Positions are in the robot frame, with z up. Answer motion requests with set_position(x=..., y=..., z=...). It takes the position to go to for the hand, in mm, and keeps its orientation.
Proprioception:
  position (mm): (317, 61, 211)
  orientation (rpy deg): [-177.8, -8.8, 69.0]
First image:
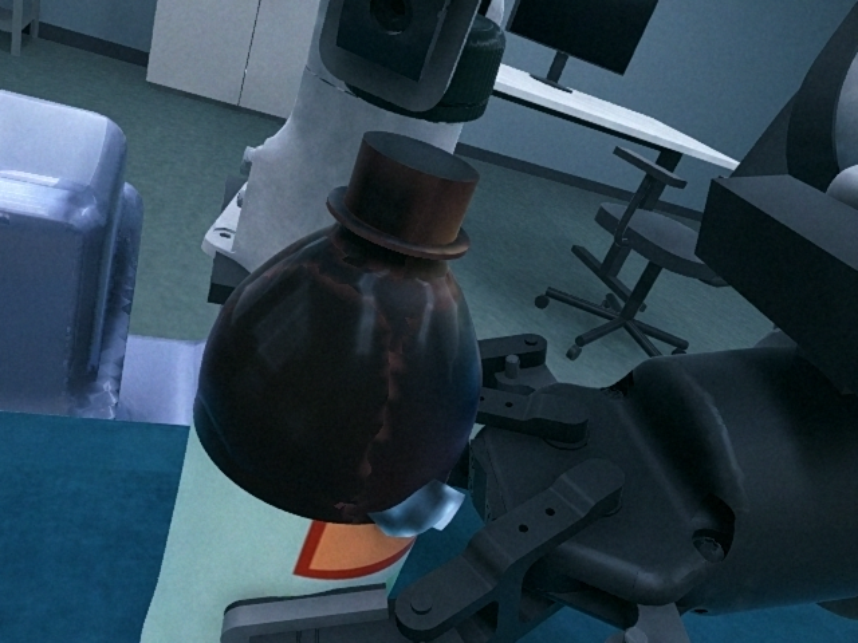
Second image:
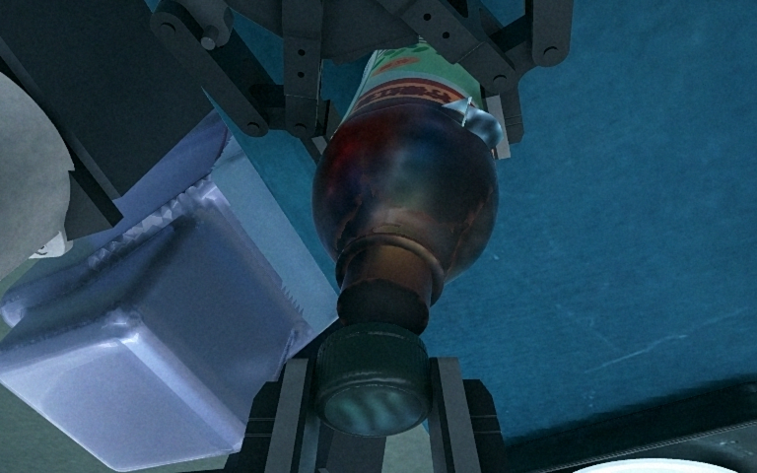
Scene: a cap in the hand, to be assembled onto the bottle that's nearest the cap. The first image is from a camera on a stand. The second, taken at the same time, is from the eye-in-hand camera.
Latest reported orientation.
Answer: [-177.8, -8.8, 69.0]

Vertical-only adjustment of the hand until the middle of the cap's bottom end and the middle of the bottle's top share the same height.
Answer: set_position(x=317, y=61, z=201)

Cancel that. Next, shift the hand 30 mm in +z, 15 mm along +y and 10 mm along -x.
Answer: set_position(x=307, y=76, z=241)
